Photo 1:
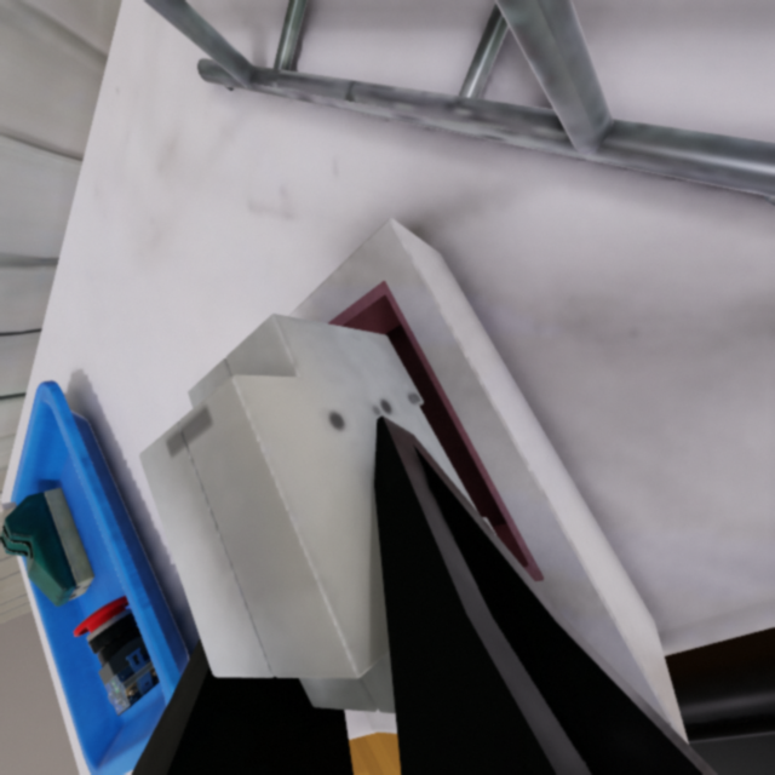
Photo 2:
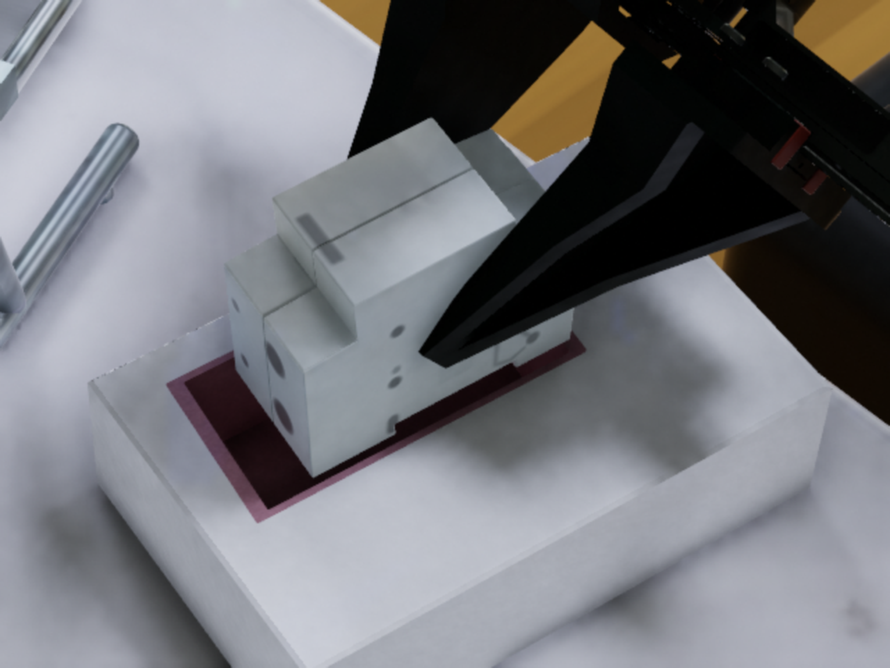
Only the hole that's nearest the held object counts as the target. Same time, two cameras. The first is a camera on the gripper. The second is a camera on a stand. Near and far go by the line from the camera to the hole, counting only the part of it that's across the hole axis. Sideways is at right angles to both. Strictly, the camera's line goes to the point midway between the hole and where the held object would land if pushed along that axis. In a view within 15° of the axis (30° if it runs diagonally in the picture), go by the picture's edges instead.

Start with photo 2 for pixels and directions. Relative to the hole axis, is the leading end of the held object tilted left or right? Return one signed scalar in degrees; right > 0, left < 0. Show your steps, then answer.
Leading end at (404, 355)
50 mm back along its center line: (414, 199)
If it were straight, that would be at (410, 202)
The difference has a component of 4.3 px right
At about 4.99 px/mm, that's 4.3 / 4.99 = 0.9 mm
Its tail end leans asin(0.9 / 50) = 1° that way, so its leading end points left
Answer: -1
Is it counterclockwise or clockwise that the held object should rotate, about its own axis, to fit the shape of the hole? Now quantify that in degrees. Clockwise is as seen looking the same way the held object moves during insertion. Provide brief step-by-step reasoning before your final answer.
Across its leading end, its midline runs from (268, 426) to (533, 288)
Matched to the hole, that would run from (266, 423) to (536, 290)
So it's rolled about 1° counterclockwise
Answer: Clockwise, 1°
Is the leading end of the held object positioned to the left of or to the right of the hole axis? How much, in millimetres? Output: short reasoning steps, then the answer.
Leading end at (404, 355), hole at (378, 367)
Gap along the axis ≈ 1.1 mm
Pushed straight in, it lands at (404, 359)
Its miss has a component of 25.9 px right
Scale that way ≈ 4.68 px/mm
Offset = 25.9 / 4.68 = 5.5 mm
Answer: Right, 5.5 mm
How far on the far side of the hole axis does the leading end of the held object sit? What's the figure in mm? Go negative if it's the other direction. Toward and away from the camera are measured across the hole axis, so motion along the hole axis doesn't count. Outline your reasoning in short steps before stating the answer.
Photo 2: leading end at (404, 355), hole at (378, 367)
Photo 1: leading end at (398, 465), hole at (394, 443)
Let g be the gap along the axis, d the offset away from photo 2's camera, and s the offset to the right in photo 2
s ≈ 5.5 mm
In photo 2 it looks 2.6 mm out along the axis: 0.61 g + 0.79 d - 0.01 s = 2.6
In photo 1 it looks 1.4 mm out along the axis: 0.54 g - 0.7 d + 0.46 s = 1.4
Solving: g = 1.1 mm, d = 2.5 mm
Answer: +2.5
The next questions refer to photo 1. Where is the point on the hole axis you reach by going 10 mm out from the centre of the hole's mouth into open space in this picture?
(374, 452)
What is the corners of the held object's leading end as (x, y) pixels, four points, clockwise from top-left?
(309, 385), (382, 327), (519, 572), (413, 597)
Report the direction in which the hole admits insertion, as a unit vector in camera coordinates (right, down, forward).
[0.51, -0.08, 0.86]
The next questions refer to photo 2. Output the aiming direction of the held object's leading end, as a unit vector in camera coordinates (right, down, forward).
[-0.05, 0.63, 0.77]
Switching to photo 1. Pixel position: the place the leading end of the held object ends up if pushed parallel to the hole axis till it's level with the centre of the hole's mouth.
(400, 464)
